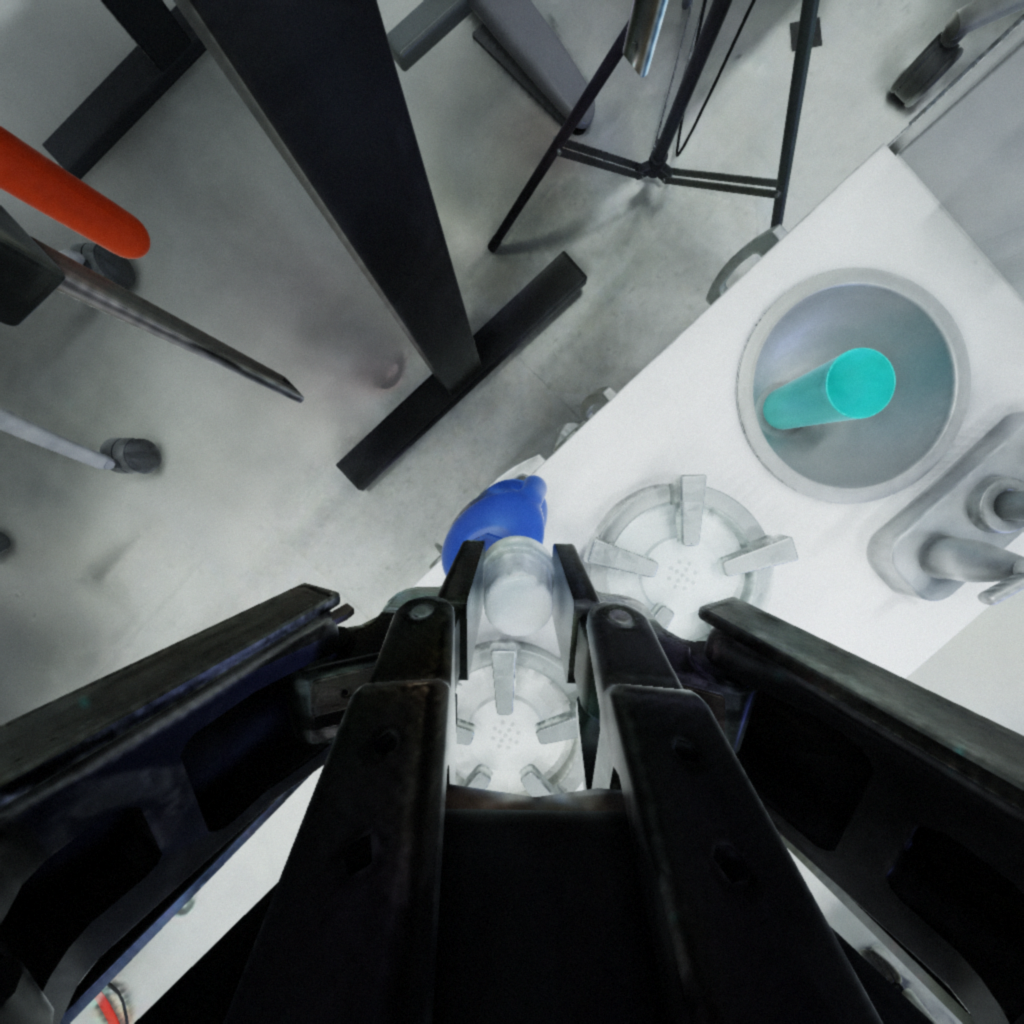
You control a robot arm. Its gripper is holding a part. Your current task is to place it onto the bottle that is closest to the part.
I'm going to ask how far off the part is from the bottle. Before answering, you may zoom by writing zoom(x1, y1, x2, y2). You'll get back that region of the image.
zoom(430, 470, 630, 670)
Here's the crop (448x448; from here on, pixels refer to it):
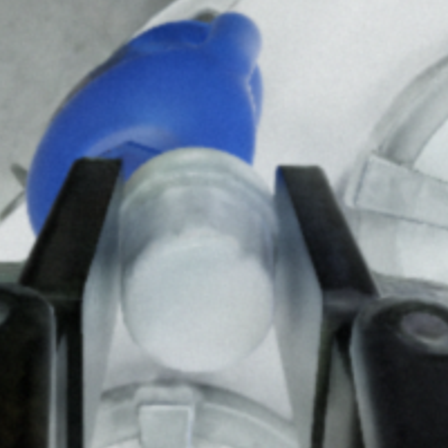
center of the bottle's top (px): x=129, y=198
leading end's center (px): x=195, y=221
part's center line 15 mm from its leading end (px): x=197, y=272
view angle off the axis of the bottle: 11°
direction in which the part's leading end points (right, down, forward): [0.00, -0.29, 0.96]
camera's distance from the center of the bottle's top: 13.8 cm
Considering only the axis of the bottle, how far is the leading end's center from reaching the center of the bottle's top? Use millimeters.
Can't tell exactly when looking along the axis: roughly 14 to 29 mm. A look from the side would settle it.
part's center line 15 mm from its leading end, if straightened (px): x=196, y=246
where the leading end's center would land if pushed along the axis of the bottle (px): x=194, y=194
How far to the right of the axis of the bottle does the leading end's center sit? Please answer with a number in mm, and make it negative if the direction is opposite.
11.6
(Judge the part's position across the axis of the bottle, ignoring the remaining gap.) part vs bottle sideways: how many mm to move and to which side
11.6 mm, left
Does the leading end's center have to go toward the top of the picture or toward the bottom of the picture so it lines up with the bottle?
down
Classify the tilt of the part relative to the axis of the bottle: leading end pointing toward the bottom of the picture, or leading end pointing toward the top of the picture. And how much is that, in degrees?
14° up
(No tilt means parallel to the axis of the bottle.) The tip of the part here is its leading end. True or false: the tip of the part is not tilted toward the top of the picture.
False
